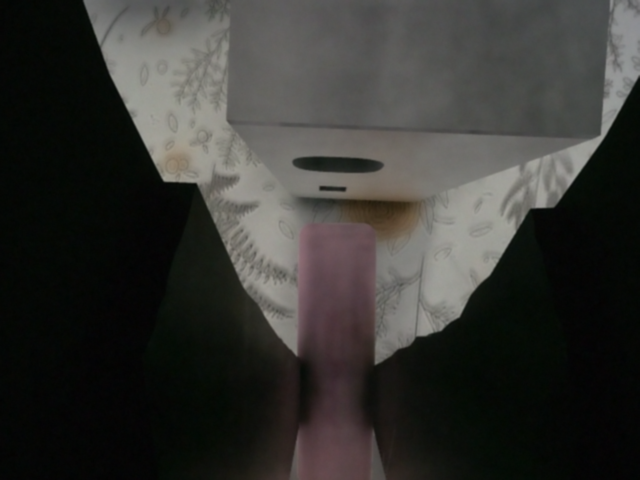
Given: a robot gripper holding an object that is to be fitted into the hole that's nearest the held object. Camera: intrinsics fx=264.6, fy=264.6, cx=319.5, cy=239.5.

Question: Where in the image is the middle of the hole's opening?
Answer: [337, 165]

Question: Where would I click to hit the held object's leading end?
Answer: [337, 223]

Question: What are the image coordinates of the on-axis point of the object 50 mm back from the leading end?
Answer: [335, 384]

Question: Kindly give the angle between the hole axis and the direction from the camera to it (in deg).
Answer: 76°

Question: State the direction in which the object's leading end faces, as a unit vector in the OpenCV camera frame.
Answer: [0.01, -1.00, -0.09]

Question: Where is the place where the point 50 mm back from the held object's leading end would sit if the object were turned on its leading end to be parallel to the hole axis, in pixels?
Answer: [329, 390]

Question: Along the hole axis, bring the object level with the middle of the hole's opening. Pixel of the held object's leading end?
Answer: [340, 164]

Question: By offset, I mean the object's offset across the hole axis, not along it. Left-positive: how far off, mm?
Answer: -1 mm

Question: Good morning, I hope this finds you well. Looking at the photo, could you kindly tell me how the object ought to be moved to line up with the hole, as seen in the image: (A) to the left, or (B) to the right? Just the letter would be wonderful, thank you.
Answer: A

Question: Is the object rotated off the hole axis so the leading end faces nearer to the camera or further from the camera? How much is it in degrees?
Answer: nearer, 4°

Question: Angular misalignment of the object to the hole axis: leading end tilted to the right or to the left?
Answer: left

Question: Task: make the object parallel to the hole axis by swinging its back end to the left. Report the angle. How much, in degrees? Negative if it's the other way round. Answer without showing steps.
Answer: 2
